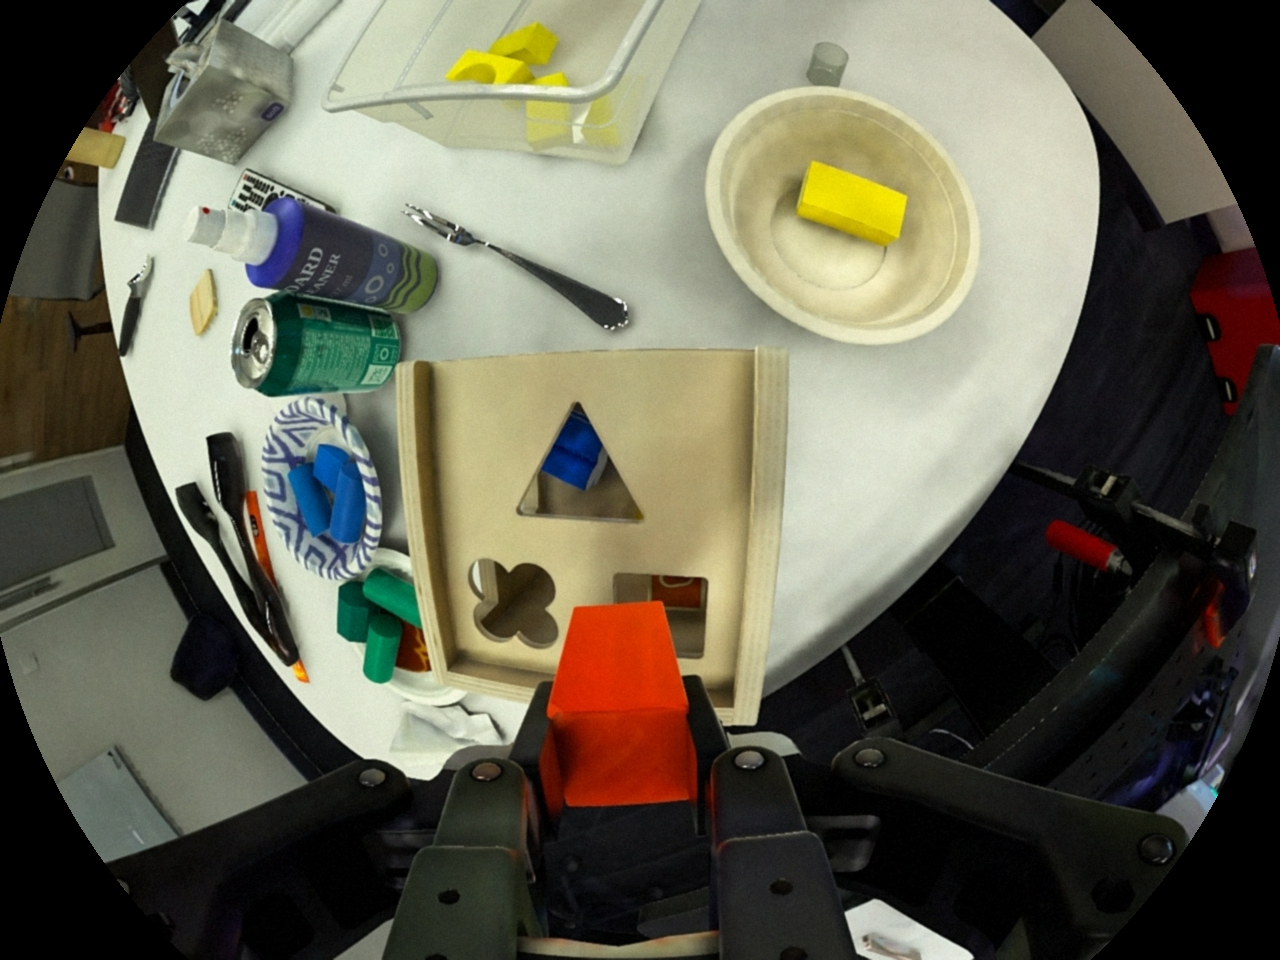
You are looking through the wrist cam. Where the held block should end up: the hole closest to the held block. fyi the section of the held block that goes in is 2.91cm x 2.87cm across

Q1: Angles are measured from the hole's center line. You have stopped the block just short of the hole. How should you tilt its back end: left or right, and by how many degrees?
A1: Left, 10.2°

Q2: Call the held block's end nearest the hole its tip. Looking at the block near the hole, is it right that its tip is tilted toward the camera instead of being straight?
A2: No

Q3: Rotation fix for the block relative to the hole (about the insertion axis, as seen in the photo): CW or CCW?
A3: CW

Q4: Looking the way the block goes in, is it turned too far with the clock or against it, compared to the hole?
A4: Against it

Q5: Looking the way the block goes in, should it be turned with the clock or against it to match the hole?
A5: With it

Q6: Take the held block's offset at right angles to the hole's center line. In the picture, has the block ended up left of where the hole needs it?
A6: Yes

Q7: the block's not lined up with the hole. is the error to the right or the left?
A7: to the left

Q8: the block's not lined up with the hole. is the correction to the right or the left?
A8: to the right
